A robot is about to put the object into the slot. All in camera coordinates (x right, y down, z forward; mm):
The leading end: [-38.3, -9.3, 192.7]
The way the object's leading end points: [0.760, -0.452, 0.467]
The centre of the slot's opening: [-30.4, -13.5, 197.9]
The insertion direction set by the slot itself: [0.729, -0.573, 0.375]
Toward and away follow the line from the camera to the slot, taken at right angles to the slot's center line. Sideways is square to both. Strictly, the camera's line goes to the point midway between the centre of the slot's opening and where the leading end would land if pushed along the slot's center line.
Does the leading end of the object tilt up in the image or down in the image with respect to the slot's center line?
down
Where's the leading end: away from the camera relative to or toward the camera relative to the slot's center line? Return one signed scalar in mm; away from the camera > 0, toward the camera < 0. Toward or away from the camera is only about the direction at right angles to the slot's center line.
-1
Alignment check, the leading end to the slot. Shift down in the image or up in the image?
down
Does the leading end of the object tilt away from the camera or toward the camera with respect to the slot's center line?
away
